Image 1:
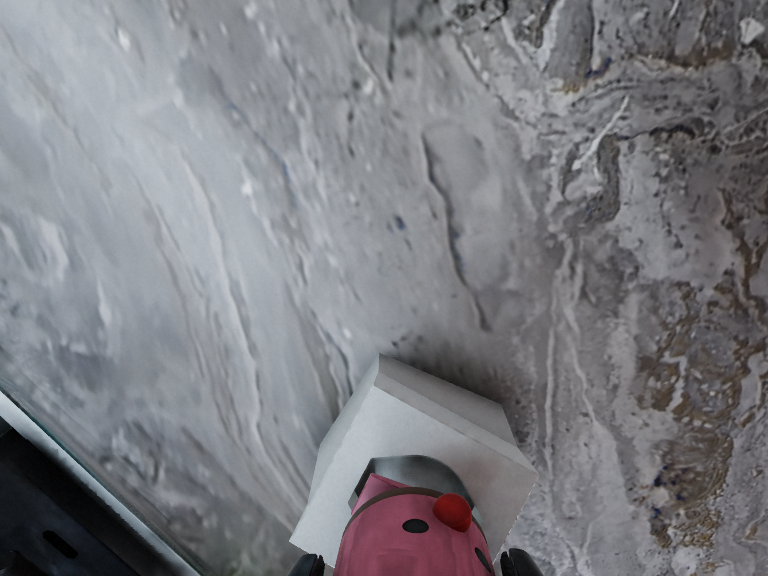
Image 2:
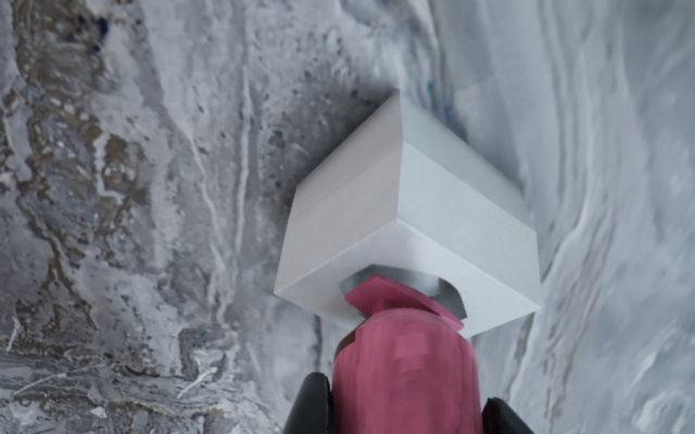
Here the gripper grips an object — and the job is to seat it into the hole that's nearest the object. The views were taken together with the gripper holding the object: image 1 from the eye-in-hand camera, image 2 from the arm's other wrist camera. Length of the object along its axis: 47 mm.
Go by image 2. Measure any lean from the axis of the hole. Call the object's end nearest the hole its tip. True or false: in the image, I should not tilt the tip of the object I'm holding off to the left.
True
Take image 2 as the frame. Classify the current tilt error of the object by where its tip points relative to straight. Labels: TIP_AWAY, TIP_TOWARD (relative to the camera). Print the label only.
TIP_AWAY
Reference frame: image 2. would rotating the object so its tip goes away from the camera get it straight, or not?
no
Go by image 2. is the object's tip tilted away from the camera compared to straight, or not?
yes
